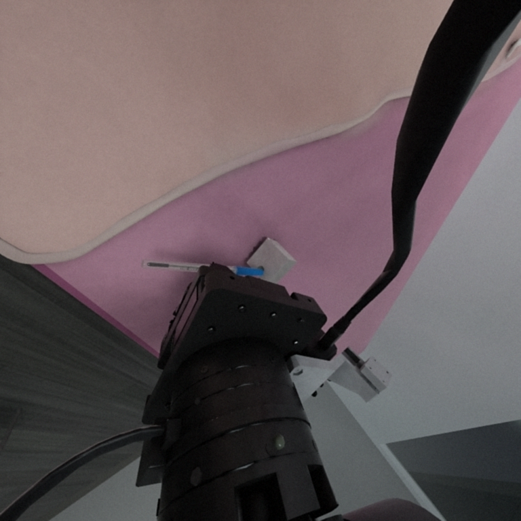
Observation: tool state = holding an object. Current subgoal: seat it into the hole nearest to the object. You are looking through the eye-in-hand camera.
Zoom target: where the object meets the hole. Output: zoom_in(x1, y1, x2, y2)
zoom_in(210, 230, 310, 330)
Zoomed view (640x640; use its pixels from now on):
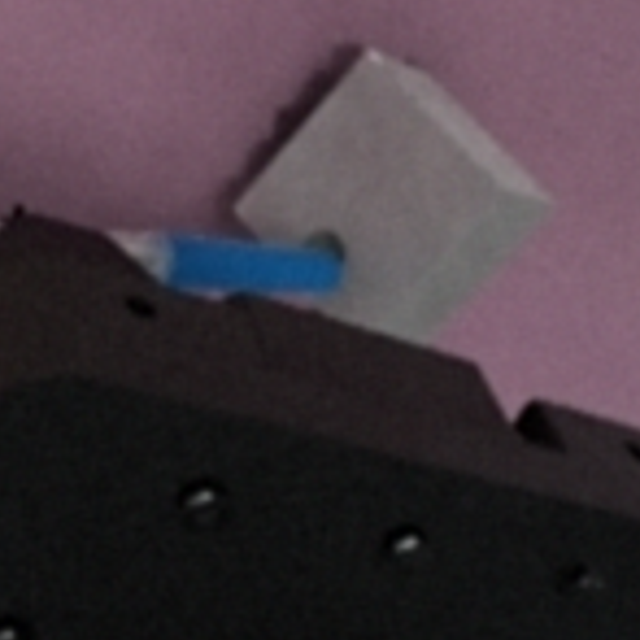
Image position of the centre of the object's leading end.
[329, 273]
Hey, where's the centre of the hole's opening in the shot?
[322, 253]
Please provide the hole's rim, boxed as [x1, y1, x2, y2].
[301, 228, 344, 278]
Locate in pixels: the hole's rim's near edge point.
[344, 256]
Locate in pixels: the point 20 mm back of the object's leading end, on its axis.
[251, 267]
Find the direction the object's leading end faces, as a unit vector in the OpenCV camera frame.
[0.68, 0.10, 0.72]
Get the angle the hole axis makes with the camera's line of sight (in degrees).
28.8
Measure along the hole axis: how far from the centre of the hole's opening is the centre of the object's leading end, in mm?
2.4 mm
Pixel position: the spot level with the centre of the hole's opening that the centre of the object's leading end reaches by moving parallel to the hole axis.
[335, 274]
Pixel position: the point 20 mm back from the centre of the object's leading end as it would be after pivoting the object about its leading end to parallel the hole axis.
[274, 267]
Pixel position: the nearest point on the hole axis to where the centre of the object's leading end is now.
[316, 253]
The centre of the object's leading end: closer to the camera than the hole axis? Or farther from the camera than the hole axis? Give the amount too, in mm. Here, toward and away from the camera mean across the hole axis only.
3.3 mm closer
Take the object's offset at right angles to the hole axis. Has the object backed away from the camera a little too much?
No
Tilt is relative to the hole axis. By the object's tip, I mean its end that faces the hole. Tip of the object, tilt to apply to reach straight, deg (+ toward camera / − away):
-14.5°
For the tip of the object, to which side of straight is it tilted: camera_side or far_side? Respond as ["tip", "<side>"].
["tip", "camera_side"]
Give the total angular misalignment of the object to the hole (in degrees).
14.6
